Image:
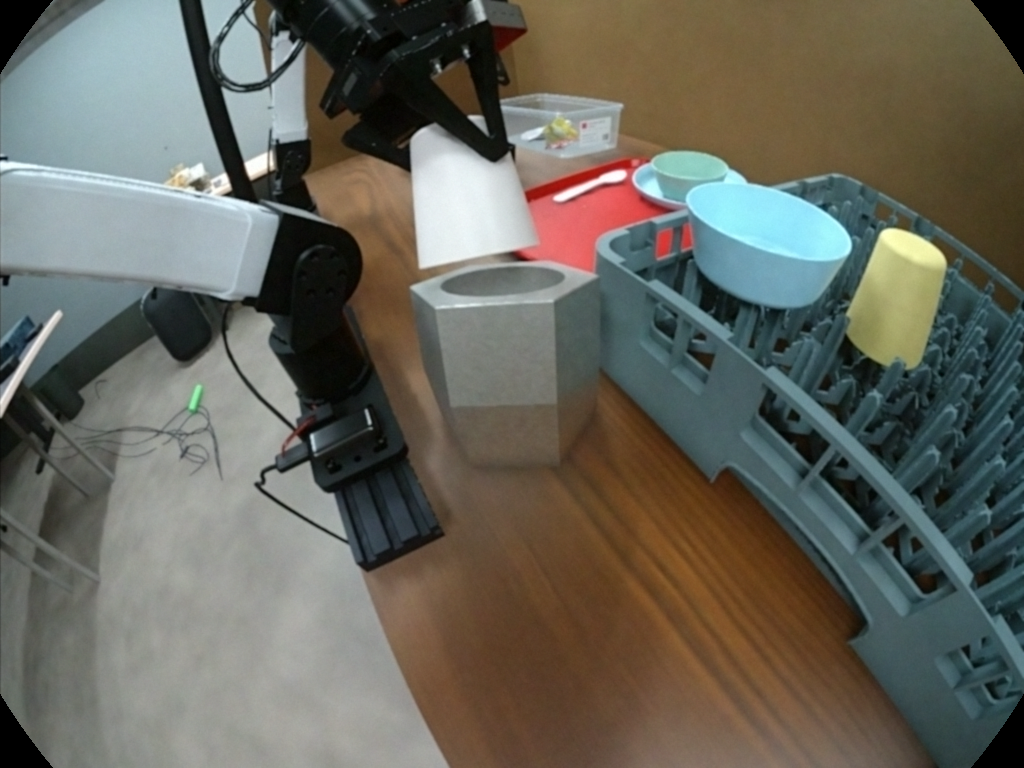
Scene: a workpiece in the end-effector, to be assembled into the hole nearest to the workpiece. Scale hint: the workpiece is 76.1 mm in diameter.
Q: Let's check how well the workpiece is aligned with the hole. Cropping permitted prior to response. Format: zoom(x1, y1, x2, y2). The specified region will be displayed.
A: zoom(380, 100, 640, 360)
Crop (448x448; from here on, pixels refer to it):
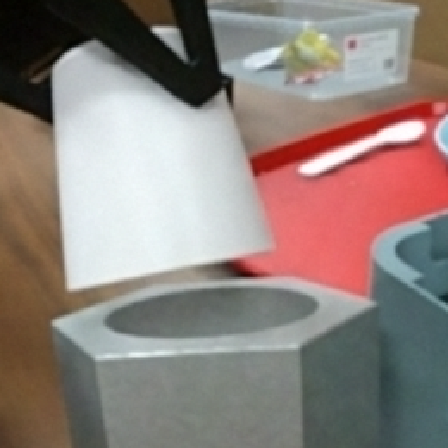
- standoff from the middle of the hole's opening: 16.0 mm
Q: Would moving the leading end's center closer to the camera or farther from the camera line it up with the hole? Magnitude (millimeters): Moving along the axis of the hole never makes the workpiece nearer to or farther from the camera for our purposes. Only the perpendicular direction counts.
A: Unclear from this view: somewhere between 7.0 mm closer and 6.0 mm farther. I'd look again from closer, or from another side.
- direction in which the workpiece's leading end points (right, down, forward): [0.18, 0.93, 0.32]
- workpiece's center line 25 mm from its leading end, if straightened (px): [165, 202]
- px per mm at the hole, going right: 2.7
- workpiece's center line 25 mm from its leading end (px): [158, 203]
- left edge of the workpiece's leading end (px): [70, 292]
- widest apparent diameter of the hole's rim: 217 px
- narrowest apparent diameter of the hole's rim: 50 px
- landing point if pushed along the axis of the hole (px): [176, 312]
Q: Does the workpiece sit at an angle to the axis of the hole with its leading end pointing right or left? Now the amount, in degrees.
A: 6 degrees right
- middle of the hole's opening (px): [211, 308]
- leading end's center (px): [172, 270]
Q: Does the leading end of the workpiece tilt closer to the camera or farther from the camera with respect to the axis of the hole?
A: closer
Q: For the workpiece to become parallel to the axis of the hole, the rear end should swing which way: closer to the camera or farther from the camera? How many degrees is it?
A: 9 degrees closer
